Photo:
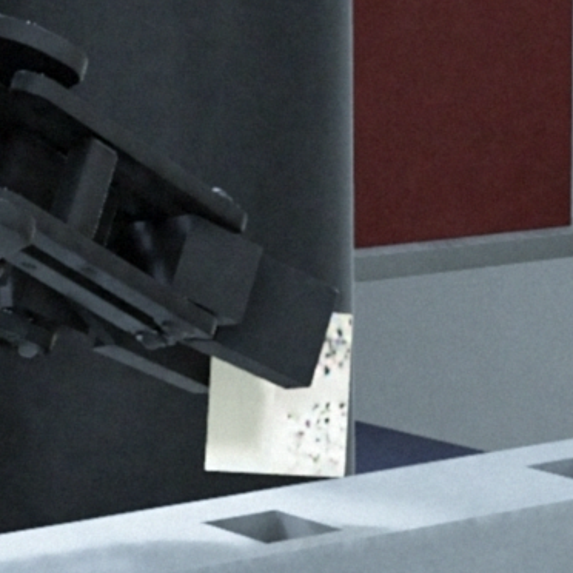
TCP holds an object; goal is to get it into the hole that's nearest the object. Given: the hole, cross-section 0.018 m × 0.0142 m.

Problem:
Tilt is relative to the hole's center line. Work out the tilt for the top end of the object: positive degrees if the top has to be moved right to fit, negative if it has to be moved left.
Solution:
-4°

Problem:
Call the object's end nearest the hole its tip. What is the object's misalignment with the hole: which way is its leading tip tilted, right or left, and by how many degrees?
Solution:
Left, 4 degrees

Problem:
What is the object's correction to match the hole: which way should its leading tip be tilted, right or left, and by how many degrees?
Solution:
Right, 4 degrees

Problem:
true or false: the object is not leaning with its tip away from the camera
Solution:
true

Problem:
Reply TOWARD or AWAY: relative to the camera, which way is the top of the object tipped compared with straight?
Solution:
AWAY

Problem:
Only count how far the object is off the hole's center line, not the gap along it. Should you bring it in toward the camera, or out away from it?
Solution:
Out away from it

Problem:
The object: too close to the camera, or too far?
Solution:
Too close

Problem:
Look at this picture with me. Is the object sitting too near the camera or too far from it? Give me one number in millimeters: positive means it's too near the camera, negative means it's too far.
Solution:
+2 mm
